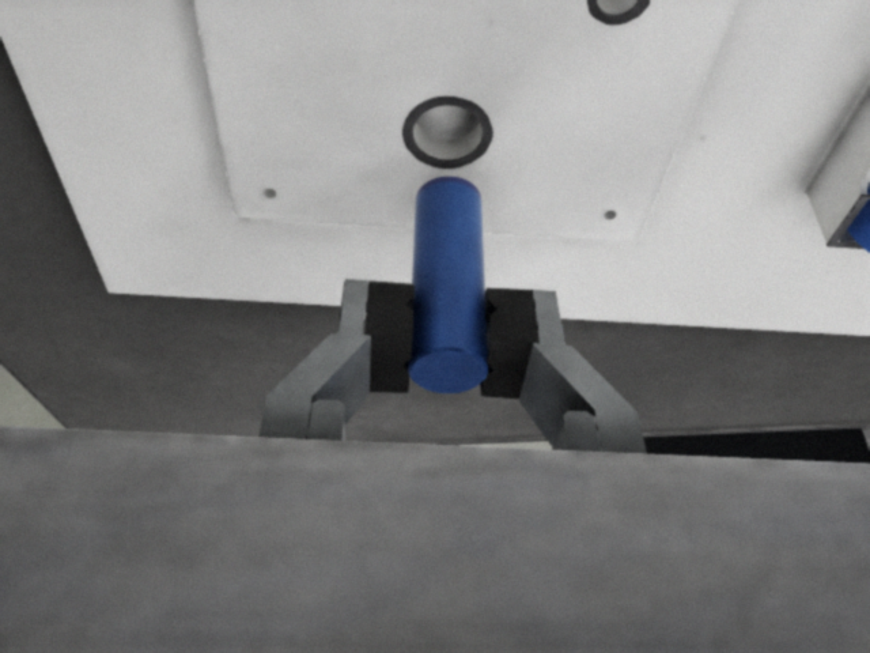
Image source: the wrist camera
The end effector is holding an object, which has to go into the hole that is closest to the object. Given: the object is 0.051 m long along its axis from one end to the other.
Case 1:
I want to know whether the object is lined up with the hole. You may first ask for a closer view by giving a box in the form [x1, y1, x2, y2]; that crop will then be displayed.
[250, 0, 680, 430]
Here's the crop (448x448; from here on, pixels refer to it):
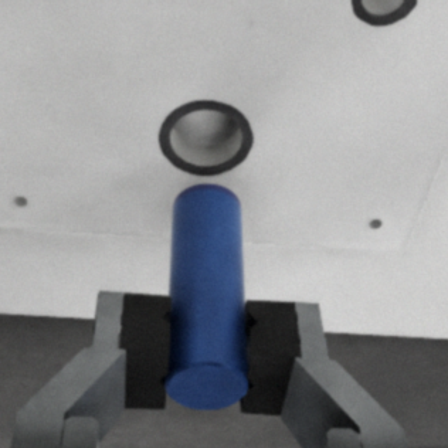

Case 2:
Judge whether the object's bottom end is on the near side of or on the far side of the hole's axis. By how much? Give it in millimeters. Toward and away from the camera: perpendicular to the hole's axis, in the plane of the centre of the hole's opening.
far side, 9.9 mm

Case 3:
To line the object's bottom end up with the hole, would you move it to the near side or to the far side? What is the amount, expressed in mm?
near side, 9.9 mm

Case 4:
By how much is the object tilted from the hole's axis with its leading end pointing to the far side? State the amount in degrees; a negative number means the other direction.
+1.3

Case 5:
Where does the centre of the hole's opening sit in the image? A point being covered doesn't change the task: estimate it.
(206, 139)

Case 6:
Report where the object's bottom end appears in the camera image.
(206, 208)

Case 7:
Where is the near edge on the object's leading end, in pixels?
(207, 181)

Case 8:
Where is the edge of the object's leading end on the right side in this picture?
(241, 208)

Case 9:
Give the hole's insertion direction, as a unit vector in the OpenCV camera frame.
[0.02, -0.80, 0.60]

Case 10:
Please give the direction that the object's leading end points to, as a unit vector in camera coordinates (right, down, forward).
[0.01, -0.79, 0.62]

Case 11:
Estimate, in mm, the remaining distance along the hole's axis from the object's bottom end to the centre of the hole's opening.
12.3 mm

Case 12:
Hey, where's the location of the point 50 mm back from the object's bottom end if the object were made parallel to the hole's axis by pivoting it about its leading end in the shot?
(205, 389)

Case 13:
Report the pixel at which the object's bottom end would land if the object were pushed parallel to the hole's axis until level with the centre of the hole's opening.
(207, 172)
